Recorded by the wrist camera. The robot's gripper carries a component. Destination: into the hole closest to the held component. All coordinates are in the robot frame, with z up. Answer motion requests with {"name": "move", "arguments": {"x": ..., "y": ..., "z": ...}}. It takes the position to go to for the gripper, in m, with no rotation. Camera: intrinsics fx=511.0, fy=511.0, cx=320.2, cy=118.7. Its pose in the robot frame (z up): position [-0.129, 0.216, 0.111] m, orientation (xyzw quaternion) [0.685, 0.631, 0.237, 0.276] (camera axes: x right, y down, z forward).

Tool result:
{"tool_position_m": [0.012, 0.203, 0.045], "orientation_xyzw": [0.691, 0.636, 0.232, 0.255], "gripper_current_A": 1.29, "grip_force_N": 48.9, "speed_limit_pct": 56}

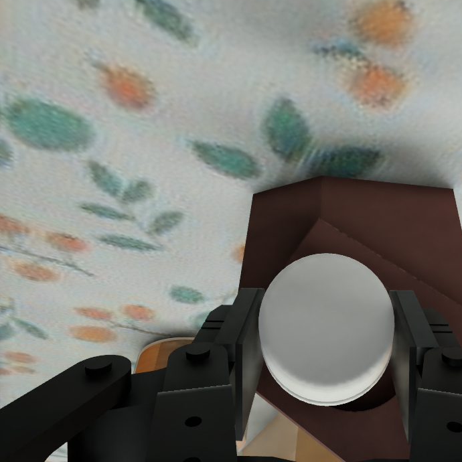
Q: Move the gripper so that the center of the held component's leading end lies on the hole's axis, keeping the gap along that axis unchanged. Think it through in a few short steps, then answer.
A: Now at [0.012, 0.203, 0.045]
Move by [0.000, 0.008, -0.004]
x: 0.012 + 0.000 = 0.012
y: 0.203 + 0.008 = 0.211
z: 0.045 - 0.004 = 0.041
Answer: {"name": "move", "arguments": {"x": 0.012, "y": 0.211, "z": 0.041}}
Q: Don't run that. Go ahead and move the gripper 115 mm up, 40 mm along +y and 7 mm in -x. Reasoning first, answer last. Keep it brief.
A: Now at [0.012, 0.203, 0.045]
Move by [-0.007, 0.040, 0.115]
x: 0.012 - 0.007 = 0.005
y: 0.203 + 0.040 = 0.243
z: 0.045 + 0.115 = 0.160
Answer: {"name": "move", "arguments": {"x": 0.005, "y": 0.243, "z": 0.160}}
